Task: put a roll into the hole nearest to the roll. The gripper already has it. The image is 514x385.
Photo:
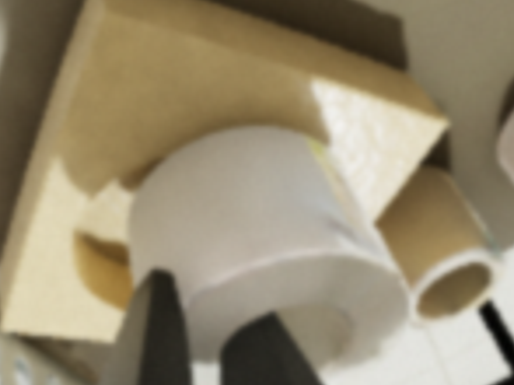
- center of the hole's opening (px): (190, 244)
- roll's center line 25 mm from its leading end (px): (265, 293)
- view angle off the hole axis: 48 degrees
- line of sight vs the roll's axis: 45 degrees
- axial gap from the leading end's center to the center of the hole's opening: 3.4 mm
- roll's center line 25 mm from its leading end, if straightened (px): (267, 295)
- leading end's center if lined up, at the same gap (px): (192, 253)
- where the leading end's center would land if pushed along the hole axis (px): (237, 213)
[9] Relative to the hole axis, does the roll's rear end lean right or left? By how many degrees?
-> left, 1 degree
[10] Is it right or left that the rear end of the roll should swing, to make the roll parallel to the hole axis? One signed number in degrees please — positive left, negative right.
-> -1
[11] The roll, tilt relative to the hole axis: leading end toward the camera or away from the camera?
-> away
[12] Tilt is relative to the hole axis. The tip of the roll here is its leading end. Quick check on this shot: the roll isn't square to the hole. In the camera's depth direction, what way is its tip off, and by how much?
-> Away from the camera, 3°
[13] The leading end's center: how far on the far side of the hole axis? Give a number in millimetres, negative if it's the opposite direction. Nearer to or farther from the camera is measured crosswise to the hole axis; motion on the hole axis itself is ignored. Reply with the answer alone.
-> -6.4
